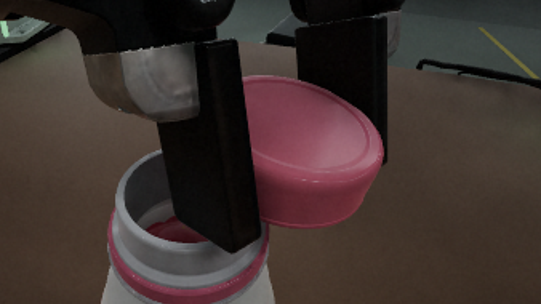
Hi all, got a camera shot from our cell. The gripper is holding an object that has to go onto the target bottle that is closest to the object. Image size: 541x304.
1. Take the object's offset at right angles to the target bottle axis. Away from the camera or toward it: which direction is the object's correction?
Toward the camera.

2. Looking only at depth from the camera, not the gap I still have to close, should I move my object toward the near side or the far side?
Toward the near side.

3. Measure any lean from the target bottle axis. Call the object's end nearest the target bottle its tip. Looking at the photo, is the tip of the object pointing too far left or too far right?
It's pointing too far left.

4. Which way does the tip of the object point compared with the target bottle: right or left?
Left

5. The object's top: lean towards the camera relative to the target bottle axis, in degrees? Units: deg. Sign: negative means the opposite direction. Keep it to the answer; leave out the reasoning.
1.3

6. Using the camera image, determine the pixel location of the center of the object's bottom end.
(279,159)

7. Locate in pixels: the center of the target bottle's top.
(190,188)

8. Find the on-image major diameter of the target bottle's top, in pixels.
149 px

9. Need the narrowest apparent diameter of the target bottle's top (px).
107 px

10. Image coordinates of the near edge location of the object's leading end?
(281,227)

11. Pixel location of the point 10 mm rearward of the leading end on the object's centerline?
(291,125)

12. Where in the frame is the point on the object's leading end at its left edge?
(196,143)

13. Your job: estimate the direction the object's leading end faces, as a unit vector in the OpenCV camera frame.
[-0.15, 0.78, 0.60]

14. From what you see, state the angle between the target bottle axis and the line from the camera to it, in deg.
45.3°

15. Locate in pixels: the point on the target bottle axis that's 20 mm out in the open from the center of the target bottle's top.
(191,117)

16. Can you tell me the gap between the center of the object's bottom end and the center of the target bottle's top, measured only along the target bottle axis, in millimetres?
6 mm

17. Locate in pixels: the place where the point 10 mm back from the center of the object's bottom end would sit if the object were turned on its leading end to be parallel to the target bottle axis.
(286,124)

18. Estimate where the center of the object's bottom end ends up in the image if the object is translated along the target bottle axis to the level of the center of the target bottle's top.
(275,179)

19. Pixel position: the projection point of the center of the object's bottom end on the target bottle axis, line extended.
(191,167)
